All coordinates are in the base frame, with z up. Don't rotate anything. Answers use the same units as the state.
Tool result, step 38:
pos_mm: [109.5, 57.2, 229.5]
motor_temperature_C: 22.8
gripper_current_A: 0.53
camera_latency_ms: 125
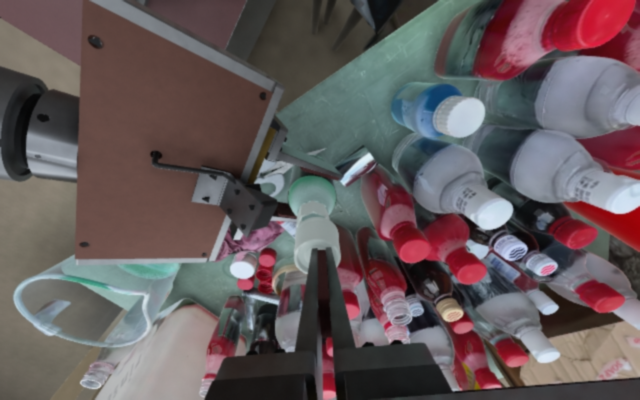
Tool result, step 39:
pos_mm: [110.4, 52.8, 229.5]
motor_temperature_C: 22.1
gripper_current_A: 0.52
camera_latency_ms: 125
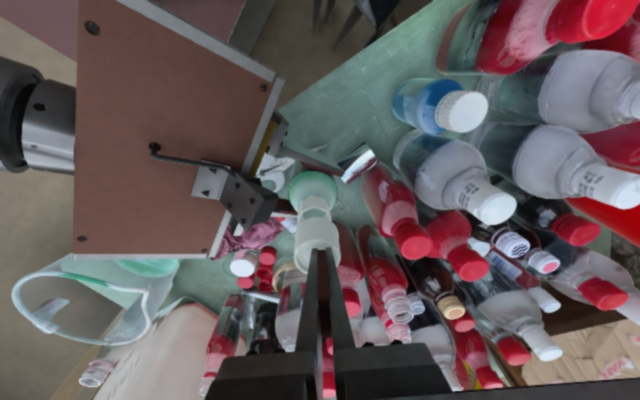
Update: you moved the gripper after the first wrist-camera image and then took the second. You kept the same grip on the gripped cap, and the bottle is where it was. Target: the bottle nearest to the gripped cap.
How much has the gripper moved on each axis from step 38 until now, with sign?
[0.9, -4.4, 0.0]
